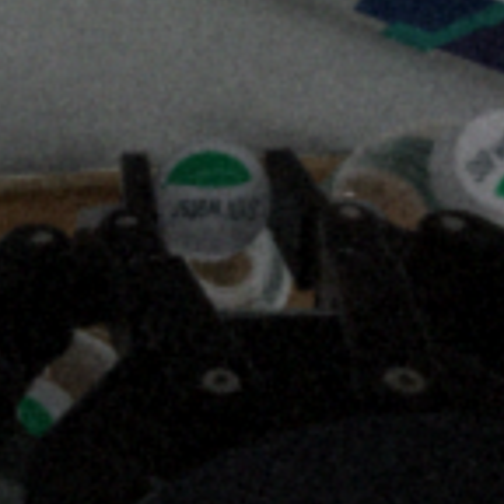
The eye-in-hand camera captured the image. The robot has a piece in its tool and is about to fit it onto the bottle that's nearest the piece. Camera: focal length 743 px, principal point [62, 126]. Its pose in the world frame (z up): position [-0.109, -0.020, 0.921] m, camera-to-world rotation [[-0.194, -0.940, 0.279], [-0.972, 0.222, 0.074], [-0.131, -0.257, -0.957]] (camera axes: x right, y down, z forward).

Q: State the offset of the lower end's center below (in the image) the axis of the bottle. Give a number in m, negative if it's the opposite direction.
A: -0.0121

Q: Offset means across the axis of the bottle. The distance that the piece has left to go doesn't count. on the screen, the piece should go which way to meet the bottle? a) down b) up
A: a

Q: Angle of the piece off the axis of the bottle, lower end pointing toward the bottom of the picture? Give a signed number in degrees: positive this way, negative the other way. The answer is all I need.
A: -2

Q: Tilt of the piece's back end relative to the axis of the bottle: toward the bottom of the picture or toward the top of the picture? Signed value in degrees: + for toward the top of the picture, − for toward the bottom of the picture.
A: -2

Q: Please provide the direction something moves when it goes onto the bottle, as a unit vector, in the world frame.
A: [0.00, 0.00, -1.00]

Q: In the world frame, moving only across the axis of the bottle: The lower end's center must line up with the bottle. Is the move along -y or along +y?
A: -y

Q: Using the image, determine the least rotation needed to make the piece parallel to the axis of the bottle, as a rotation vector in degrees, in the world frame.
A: [-4, 2, 0]

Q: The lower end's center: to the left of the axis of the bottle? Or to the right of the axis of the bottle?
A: left

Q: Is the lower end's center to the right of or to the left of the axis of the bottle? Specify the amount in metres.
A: left, 0.0056 m

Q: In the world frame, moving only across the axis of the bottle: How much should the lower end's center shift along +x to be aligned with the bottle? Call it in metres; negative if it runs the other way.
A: -0.0130

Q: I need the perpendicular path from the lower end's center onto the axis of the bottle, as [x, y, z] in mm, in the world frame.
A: [-13.0, -3.1, 0.0]
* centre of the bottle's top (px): [224, 249]
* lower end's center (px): [204, 202]
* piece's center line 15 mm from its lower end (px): [211, 195]
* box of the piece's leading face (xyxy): [146, 146, 263, 261]
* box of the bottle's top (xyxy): [180, 206, 269, 294]
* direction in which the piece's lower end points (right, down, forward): [0.06, 0.23, 0.97]
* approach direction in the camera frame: [0.13, 0.26, 0.96]

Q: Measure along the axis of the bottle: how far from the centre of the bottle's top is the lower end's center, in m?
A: Can't tell exactly from nearly end-on: probably 0.0030 to 0.0270 m. A look from the side would help.
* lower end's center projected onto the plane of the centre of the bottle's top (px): [202, 208]
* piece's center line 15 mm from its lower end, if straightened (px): [207, 193]
